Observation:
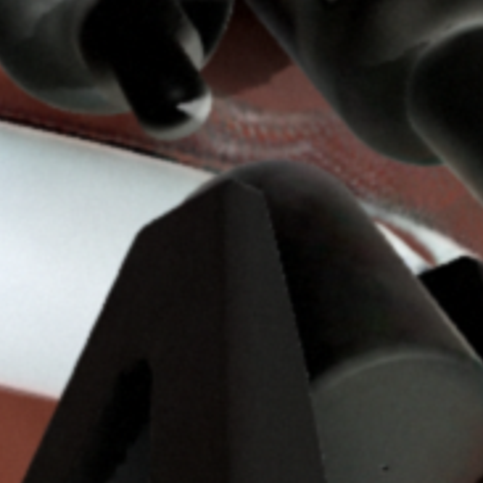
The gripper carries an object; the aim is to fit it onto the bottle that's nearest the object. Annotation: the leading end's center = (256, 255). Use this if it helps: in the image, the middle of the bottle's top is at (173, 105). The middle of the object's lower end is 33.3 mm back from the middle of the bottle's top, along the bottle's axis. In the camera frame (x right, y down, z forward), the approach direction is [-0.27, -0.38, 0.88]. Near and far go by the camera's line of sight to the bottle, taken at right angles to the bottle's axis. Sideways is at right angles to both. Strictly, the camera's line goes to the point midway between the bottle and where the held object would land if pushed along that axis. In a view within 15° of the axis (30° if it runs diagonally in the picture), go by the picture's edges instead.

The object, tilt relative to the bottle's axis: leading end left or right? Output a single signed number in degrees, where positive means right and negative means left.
-0.6
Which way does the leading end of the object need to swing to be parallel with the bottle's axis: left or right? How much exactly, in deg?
Right, 0.6°
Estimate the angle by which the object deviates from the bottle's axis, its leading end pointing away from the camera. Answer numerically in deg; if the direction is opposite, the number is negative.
0.1
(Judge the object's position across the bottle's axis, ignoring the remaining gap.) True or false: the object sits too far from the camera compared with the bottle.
False
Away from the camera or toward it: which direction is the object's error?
Toward the camera.
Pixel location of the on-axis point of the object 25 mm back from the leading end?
(367, 439)
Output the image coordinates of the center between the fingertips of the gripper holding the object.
(316, 241)
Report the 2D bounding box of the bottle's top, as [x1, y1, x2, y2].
[135, 69, 211, 140]
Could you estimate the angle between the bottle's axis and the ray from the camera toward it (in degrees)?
31.9°
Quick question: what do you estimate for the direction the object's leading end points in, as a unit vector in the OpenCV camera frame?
[-0.28, -0.37, 0.88]
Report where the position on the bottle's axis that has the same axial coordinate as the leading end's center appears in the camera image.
(270, 270)
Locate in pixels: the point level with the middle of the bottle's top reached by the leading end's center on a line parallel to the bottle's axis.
(161, 92)
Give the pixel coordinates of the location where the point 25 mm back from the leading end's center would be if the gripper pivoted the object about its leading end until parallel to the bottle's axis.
(364, 441)
